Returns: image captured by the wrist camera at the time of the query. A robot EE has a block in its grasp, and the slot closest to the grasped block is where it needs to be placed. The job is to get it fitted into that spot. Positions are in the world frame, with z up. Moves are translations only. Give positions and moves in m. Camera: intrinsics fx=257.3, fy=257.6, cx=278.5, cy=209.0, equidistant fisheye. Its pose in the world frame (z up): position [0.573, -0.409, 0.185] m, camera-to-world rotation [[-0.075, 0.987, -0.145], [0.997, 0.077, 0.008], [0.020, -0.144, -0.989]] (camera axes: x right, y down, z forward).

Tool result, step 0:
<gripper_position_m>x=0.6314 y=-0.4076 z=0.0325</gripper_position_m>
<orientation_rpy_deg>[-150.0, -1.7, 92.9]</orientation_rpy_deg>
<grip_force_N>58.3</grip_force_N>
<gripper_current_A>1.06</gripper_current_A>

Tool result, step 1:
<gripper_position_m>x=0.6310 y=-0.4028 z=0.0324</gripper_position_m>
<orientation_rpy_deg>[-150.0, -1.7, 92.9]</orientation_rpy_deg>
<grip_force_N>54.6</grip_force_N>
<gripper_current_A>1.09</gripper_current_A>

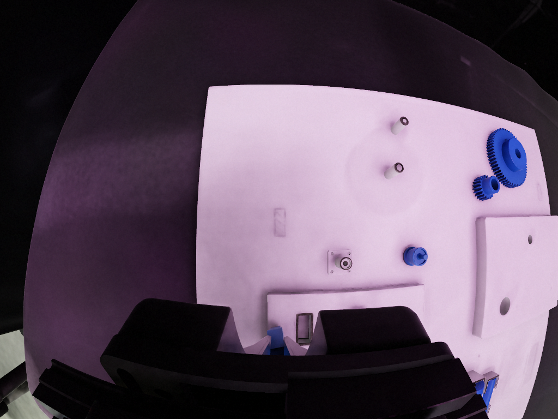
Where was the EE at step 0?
x=0.6314 y=-0.4076 z=0.0325
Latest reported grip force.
54.6 N
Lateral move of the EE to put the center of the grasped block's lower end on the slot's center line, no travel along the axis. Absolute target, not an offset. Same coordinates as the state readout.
x=0.6247 y=-0.3859 z=0.0324
